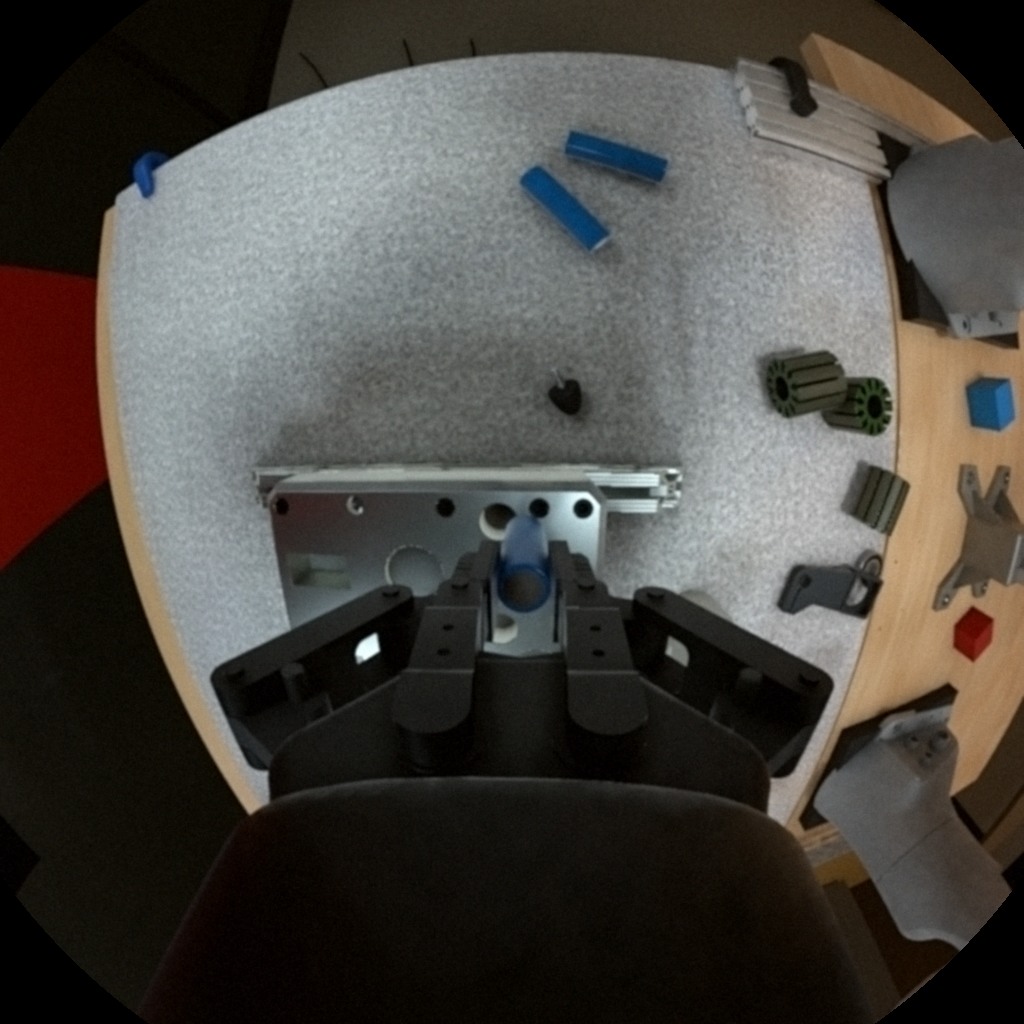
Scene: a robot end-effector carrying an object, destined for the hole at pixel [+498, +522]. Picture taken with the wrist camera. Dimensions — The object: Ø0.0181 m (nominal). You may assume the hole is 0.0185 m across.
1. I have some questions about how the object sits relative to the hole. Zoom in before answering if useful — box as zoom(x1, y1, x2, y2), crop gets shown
zoom(460, 480, 600, 620)
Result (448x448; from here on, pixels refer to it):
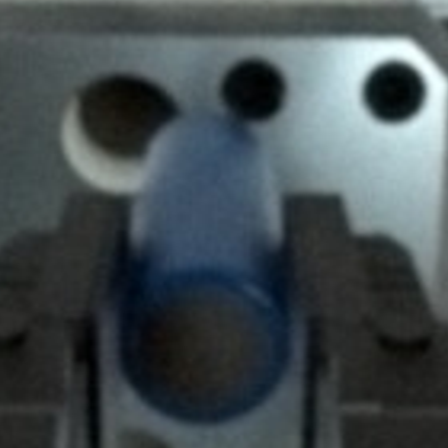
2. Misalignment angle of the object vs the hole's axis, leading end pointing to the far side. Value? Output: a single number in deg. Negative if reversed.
1
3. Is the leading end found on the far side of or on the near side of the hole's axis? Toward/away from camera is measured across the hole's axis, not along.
far side
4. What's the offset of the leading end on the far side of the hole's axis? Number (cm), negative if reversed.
0.1
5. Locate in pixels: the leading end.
[208, 169]
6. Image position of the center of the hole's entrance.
[123, 134]
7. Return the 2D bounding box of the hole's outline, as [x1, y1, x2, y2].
[63, 75, 183, 192]
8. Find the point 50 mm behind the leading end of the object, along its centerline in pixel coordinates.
[204, 300]
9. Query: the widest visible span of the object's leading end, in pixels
124 px
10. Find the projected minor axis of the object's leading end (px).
118 px
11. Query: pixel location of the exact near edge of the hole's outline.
[129, 75]
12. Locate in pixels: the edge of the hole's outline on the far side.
[116, 192]
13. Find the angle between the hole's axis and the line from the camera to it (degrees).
17°
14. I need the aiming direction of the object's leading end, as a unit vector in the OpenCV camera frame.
[0.04, -0.24, 0.97]
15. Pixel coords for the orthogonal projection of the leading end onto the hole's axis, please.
[119, 150]
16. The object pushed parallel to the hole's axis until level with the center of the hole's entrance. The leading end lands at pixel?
[208, 153]
